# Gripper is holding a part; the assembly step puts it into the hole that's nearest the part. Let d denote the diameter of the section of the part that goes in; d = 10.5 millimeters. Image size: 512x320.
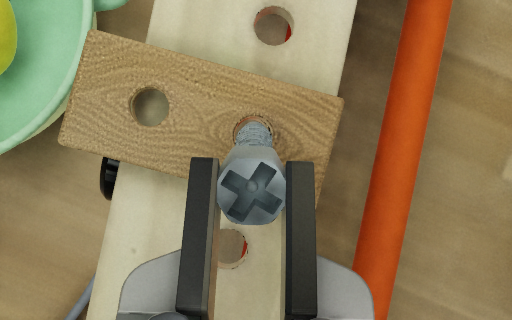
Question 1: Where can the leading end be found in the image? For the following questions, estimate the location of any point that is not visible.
(254, 133)
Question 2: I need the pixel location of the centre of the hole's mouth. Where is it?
(253, 135)
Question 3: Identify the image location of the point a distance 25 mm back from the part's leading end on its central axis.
(253, 157)
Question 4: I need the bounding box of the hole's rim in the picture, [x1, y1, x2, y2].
[234, 116, 273, 155]
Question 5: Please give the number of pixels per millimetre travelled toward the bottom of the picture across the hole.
3.0
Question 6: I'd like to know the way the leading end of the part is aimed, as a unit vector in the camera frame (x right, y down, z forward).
[0.01, -0.31, 0.95]
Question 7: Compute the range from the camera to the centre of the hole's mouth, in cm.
19.0 cm
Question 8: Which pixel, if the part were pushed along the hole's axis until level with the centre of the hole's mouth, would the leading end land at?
(253, 134)
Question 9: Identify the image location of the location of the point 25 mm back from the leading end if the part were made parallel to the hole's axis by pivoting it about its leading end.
(255, 128)
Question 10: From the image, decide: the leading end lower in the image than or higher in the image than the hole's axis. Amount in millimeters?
0 mm
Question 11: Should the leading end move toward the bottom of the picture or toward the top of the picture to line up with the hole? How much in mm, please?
0 mm
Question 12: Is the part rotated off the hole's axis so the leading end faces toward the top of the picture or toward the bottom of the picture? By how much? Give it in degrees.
19° up
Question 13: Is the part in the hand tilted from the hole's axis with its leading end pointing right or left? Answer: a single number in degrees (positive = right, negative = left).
2
